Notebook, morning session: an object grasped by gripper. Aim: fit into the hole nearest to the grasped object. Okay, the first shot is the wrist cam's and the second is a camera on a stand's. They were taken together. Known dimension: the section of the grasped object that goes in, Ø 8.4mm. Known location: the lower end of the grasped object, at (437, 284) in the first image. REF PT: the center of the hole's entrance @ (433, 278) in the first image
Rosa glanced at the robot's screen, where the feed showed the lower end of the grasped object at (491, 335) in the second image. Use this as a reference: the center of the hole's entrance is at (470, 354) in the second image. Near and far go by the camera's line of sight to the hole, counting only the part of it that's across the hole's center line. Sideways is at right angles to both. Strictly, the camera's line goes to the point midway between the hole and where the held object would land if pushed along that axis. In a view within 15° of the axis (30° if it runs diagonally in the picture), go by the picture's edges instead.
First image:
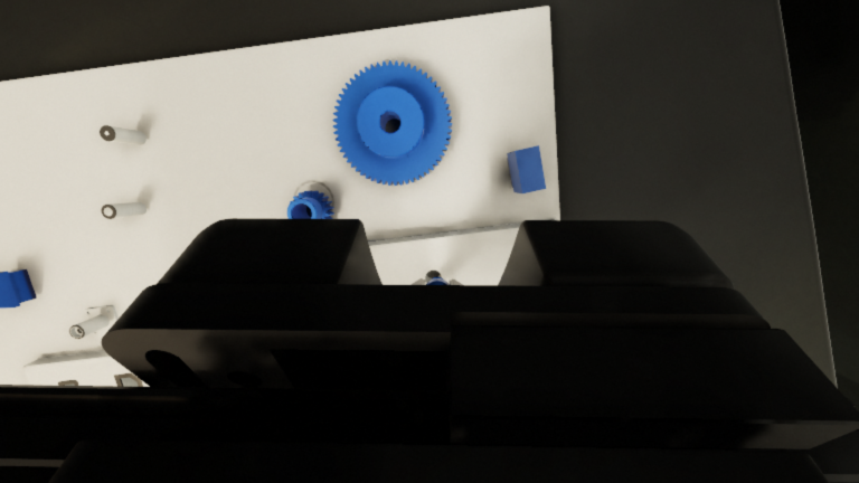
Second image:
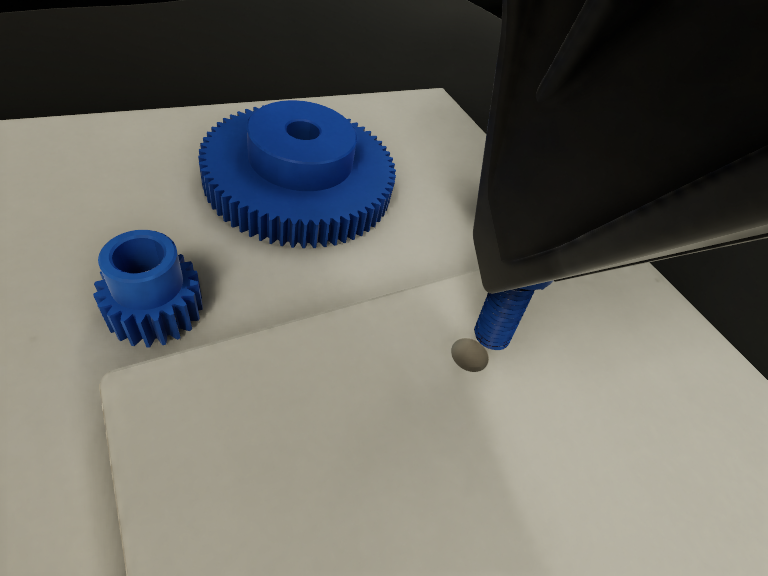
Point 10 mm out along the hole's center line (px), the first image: (433, 283)
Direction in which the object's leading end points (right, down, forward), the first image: [0.03, -0.05, 1.00]
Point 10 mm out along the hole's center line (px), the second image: (484, 331)
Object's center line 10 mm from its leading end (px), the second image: (504, 304)
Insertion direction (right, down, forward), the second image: [-0.19, 0.62, 0.76]
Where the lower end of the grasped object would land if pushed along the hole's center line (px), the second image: (478, 355)
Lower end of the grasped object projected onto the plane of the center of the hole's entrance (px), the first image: (437, 279)

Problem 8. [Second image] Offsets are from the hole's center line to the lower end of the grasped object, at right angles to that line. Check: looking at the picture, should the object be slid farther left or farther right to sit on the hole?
Farther left

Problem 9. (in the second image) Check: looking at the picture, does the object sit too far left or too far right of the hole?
Too far right

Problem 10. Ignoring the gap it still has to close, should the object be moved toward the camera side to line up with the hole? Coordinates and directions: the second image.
Yes

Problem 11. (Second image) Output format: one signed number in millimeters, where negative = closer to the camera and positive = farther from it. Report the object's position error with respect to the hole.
1

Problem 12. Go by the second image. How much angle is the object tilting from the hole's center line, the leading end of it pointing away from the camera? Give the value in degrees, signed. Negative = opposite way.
-4

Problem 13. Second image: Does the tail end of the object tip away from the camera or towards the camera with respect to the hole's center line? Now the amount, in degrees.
Away, 4 degrees

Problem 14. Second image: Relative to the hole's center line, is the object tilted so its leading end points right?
Yes

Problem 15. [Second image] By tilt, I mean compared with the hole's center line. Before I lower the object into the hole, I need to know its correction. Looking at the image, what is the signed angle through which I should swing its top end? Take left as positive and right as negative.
-7°
